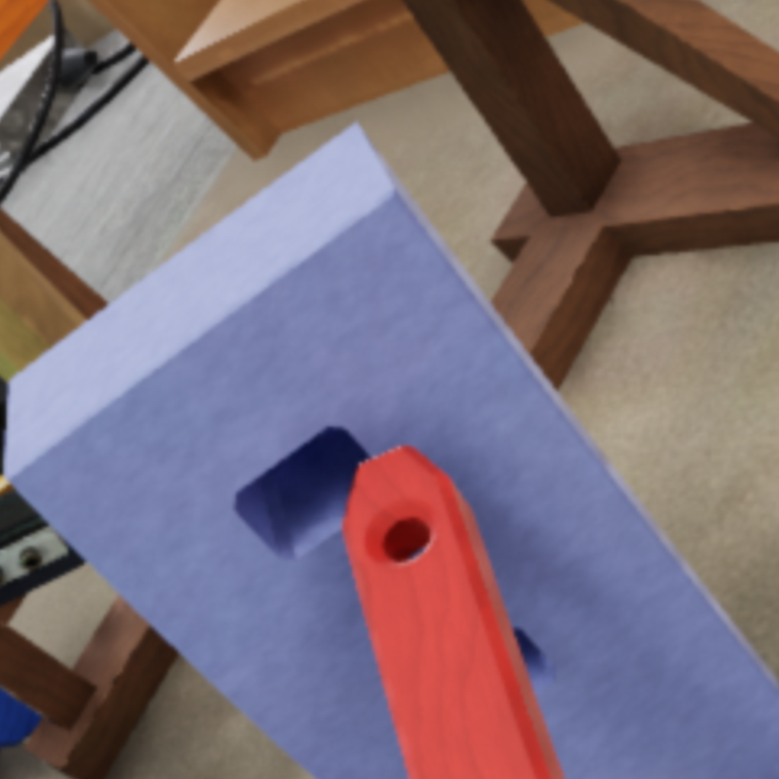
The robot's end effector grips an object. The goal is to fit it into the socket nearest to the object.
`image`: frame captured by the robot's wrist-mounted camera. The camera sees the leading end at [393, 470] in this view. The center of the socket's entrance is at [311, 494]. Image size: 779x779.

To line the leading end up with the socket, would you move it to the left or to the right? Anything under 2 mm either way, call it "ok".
Left

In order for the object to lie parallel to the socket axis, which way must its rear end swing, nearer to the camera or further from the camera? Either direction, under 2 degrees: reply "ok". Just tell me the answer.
Nearer

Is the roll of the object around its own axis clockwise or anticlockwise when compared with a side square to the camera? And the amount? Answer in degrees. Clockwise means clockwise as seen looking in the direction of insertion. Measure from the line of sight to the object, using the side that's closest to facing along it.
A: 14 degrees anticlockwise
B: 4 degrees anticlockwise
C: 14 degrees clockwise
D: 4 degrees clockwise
A

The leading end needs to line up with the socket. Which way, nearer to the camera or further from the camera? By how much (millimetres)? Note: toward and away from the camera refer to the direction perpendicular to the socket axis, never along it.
Further, 2 mm

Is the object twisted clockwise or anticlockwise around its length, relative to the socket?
Clockwise

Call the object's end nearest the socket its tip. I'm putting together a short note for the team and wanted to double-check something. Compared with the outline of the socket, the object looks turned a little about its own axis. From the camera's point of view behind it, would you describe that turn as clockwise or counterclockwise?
Clockwise

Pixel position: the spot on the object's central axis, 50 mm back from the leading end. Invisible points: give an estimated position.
[473, 736]

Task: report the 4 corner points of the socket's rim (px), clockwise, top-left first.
[225, 500], [338, 419], [397, 488], [287, 566]

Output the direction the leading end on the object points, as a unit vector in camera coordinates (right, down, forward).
[-0.32, -0.61, 0.72]

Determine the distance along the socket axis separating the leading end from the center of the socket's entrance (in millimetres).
4 mm

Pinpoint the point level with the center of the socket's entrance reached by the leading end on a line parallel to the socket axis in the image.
[388, 458]

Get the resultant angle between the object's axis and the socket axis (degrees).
18 degrees
